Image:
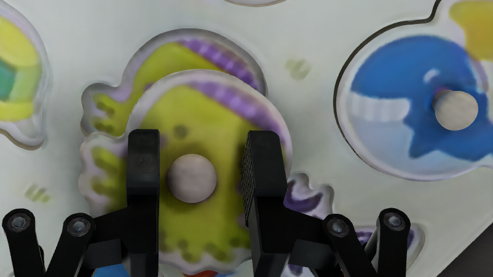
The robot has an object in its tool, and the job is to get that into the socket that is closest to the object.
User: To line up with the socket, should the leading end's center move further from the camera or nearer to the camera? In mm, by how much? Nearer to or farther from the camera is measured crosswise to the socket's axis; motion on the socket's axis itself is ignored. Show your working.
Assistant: Leading end at (188, 177), socket at (178, 122)
Gap along the axis ≈ 29.1 mm
Pushed straight in, it lands at (178, 132)
Its miss has a component of 9.7 px further from the camera
Scale that way ≈ 2.8 px/mm
Offset = 9.7 / 2.8 = 3.5 mm
Answer: 3.5 mm nearer

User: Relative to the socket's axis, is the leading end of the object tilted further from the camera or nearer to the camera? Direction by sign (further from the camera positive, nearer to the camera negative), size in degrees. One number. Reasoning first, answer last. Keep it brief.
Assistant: Leading end at (188, 177)
10 mm back along its center line: (190, 187)
If it were straight, that would be at (192, 195)
The difference has a component of 7.6 px nearer to the camera
At about 3.23 px/mm, that's 7.6 / 3.23 = 2.4 mm
Its back end leans asin(2.4 / 10) = 14° that way, so its leading end points further from the camera
Answer: 14
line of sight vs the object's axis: 17 degrees
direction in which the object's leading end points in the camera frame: [-0.05, -0.20, 0.98]
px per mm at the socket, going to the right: 3.1
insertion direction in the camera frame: [-0.10, -0.42, 0.90]
